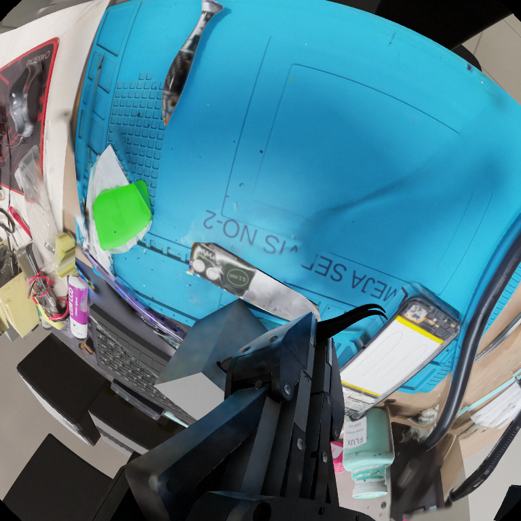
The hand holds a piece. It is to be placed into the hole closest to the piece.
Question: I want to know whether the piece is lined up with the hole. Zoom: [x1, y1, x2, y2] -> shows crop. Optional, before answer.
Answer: [180, 310, 280, 410]
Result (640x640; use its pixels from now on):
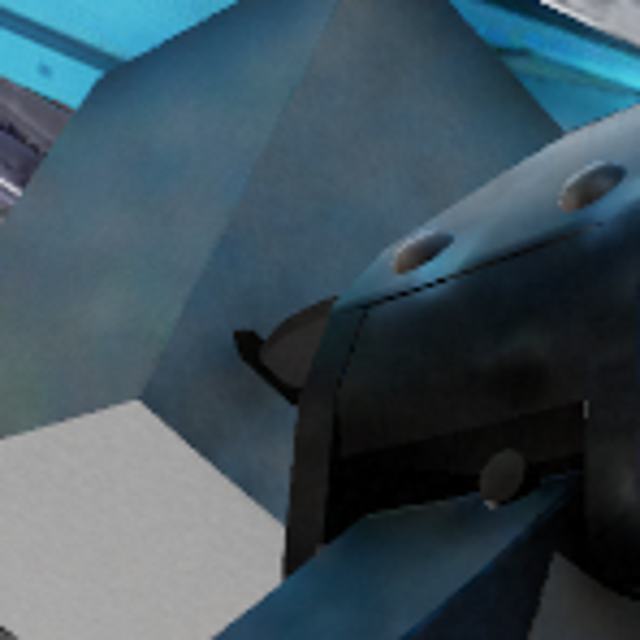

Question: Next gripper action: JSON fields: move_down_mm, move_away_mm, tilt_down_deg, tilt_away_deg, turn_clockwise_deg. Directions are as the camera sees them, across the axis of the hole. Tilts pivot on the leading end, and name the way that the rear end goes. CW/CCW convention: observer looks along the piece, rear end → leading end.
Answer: {"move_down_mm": 0.3, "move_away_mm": 1.7, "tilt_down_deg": -1, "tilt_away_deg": 0, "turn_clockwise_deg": 0}
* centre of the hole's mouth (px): (273, 369)
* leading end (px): (277, 365)
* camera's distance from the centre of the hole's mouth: 16.8 cm
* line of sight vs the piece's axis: 46°
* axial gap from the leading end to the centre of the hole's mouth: 2.3 mm
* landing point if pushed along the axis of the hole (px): (262, 370)
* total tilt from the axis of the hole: 1°
